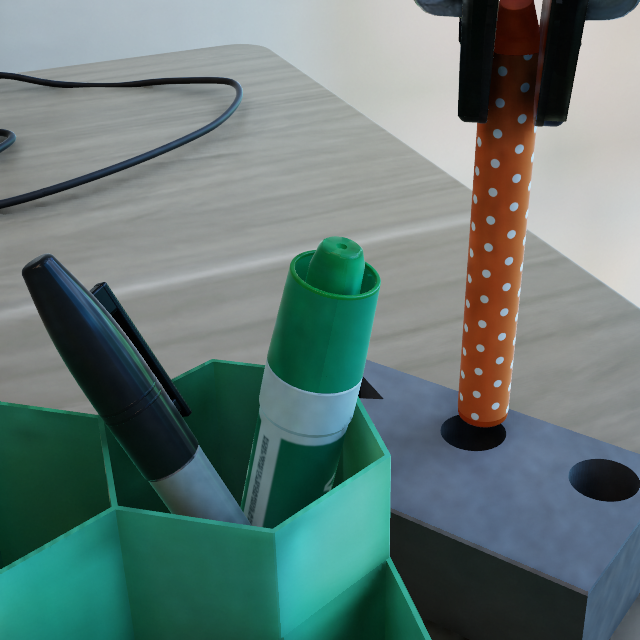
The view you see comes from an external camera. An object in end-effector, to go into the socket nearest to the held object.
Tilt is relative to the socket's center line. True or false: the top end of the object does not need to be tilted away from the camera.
False
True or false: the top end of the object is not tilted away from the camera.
True
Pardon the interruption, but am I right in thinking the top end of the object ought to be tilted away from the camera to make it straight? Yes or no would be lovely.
Yes
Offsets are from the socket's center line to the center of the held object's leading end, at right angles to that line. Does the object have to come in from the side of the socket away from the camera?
Yes
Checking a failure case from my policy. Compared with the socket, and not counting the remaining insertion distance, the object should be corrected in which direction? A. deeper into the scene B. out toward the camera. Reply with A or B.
B
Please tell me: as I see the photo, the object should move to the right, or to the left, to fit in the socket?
To the left
